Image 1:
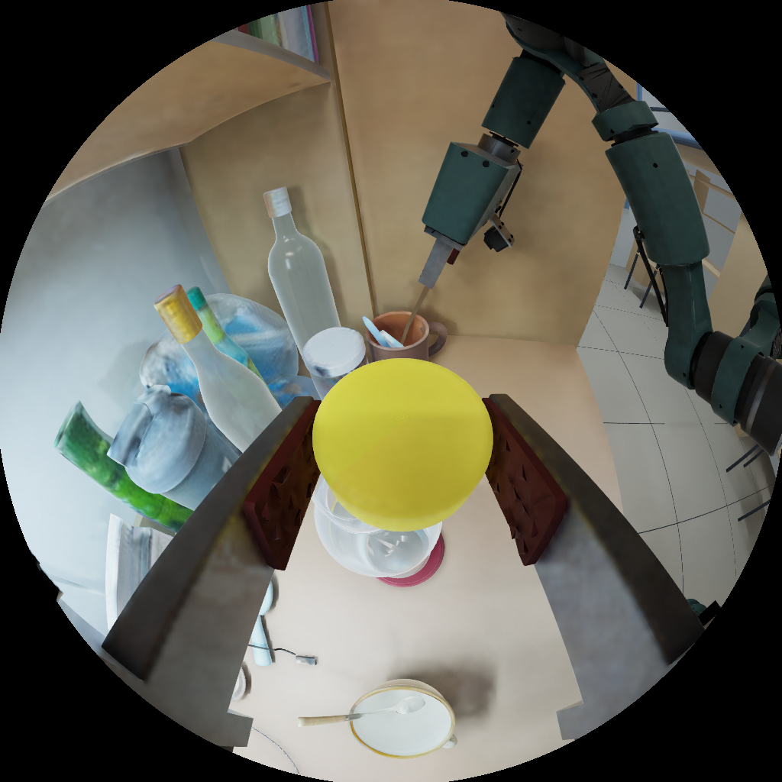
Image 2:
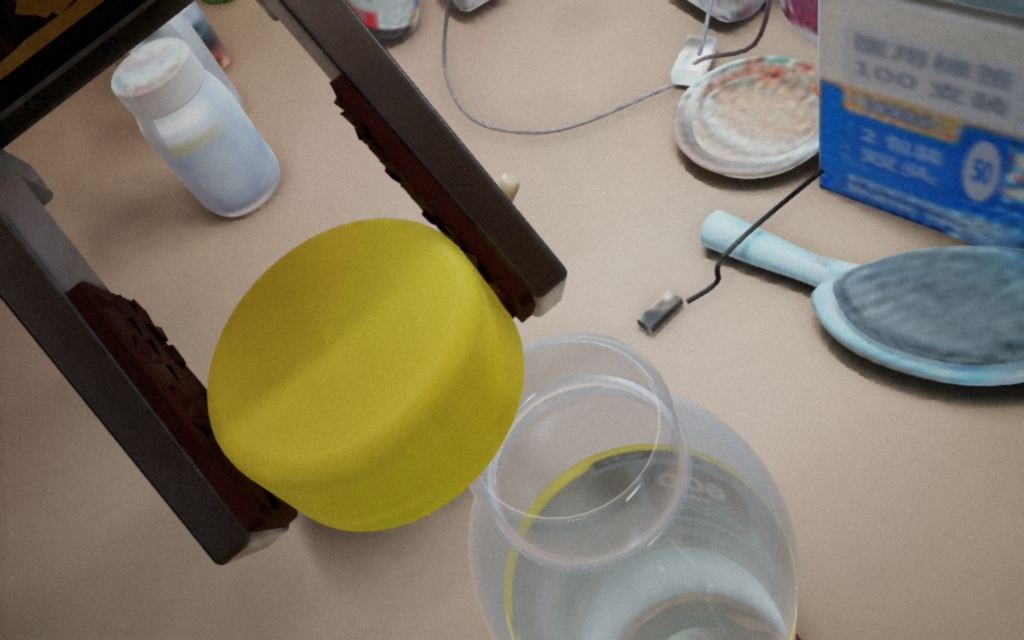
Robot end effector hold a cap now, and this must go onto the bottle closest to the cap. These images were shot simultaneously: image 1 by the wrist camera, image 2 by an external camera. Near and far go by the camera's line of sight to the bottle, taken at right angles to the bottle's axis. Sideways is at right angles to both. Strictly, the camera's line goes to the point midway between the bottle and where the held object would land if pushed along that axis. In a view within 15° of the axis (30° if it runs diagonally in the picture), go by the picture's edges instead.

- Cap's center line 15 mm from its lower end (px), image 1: (403, 426)
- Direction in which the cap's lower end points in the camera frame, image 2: [0.37, 0.51, 0.78]
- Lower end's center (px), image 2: (393, 394)
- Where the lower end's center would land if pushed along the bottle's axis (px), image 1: (406, 488)
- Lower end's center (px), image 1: (401, 455)
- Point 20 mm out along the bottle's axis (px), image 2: (529, 364)
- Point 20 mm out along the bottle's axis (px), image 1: (342, 450)
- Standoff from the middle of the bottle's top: 26.9 mm
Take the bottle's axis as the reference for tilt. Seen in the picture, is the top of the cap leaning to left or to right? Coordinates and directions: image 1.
right
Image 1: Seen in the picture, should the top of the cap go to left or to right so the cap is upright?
left
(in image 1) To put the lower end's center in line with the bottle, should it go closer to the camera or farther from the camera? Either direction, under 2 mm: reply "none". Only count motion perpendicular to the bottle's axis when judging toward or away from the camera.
Farther
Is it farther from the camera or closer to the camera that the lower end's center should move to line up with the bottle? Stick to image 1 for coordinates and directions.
Farther
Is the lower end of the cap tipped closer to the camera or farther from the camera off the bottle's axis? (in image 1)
Farther
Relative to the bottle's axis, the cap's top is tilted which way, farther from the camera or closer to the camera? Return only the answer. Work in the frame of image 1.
Closer
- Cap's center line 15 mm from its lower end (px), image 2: (338, 342)
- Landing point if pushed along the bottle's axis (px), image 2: (457, 471)
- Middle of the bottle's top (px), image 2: (562, 425)
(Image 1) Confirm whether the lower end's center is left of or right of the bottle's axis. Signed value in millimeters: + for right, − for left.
15.3
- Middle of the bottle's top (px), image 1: (355, 475)
